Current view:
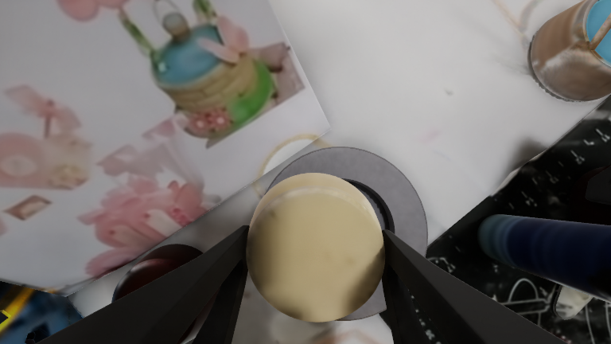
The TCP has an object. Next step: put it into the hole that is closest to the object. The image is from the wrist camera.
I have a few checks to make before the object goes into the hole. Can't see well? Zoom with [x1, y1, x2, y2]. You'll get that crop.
[200, 74, 470, 344]
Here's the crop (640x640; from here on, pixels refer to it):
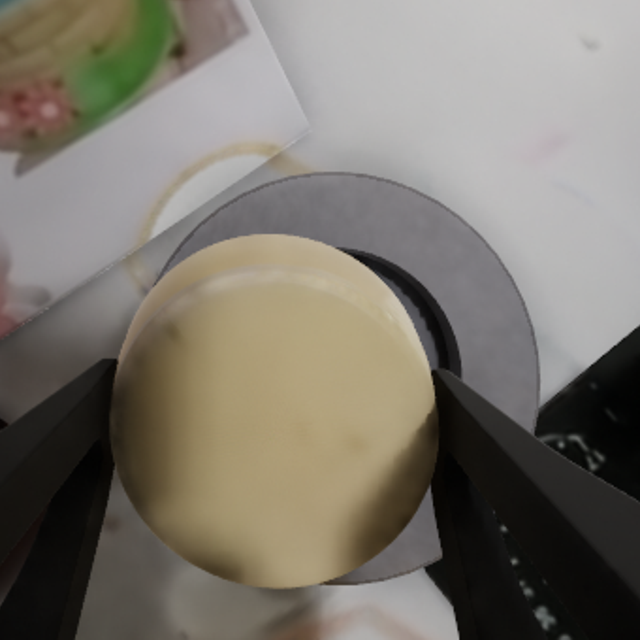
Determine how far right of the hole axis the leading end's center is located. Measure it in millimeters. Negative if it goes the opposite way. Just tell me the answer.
-16.9
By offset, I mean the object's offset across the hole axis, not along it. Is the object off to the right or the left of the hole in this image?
The left
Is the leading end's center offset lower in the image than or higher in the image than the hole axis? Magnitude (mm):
1.2 mm higher
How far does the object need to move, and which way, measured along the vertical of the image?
1.2 mm toward the bottom
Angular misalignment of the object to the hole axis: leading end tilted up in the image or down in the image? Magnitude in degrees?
9° up
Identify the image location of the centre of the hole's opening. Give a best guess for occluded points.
(334, 371)
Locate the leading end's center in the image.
(271, 384)
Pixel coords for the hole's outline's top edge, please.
(332, 245)
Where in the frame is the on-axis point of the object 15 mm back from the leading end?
(271, 408)
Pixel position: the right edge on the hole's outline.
(462, 372)
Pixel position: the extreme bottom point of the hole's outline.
(336, 503)
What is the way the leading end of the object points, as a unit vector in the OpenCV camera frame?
[0.04, -0.05, 1.00]
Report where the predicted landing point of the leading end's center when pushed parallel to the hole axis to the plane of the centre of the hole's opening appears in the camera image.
(271, 366)
